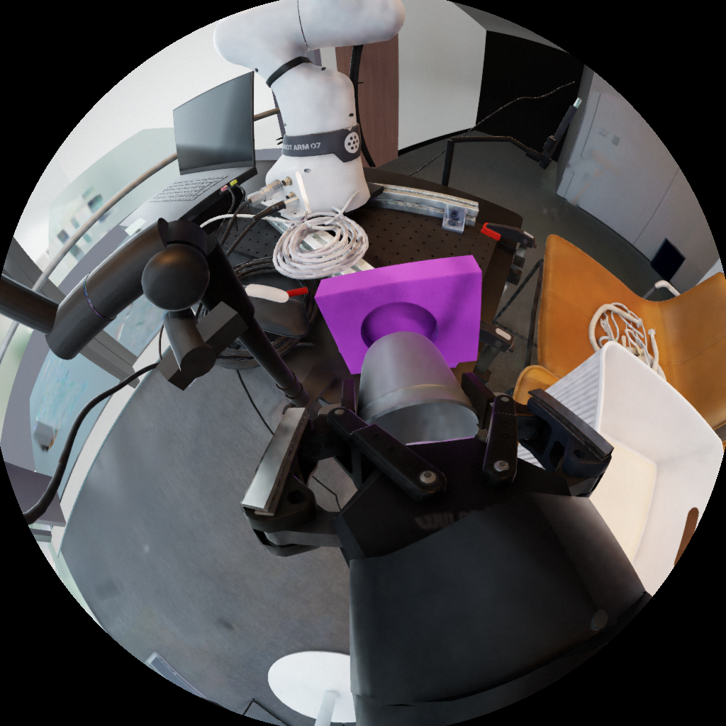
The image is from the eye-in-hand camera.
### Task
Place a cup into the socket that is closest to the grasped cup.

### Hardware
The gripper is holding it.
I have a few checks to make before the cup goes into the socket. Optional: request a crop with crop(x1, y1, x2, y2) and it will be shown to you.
crop(280, 280, 510, 510)
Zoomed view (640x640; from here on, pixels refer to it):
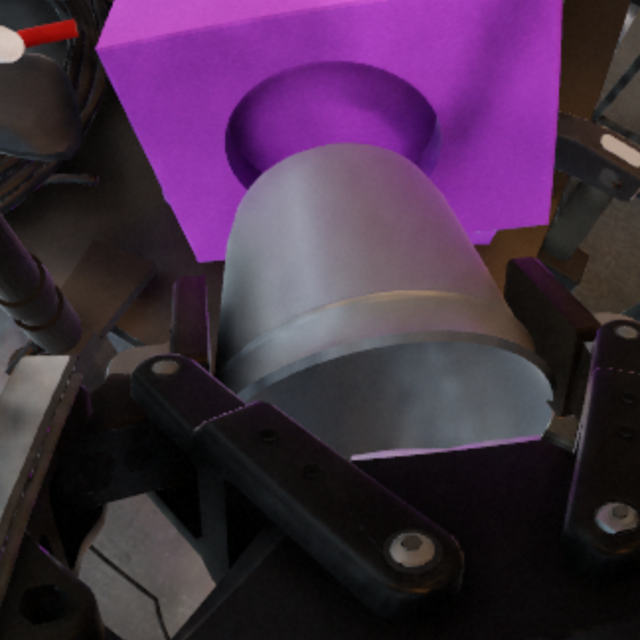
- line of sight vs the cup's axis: 43 degrees
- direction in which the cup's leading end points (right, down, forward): [-0.05, -0.68, 0.74]
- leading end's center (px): (335, 222)
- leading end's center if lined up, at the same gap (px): (334, 215)
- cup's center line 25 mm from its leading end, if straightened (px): (336, 295)
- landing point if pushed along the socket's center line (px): (334, 155)
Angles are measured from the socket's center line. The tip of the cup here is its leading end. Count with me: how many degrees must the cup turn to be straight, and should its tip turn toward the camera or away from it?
7 degrees, toward the camera.
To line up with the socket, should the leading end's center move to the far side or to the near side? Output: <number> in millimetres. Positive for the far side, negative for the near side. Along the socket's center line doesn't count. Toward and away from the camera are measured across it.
-3.0
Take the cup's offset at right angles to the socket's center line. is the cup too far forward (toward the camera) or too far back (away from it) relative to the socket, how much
too far back, 3.0 mm
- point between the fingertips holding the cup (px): (356, 287)
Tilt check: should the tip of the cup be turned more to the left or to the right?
right
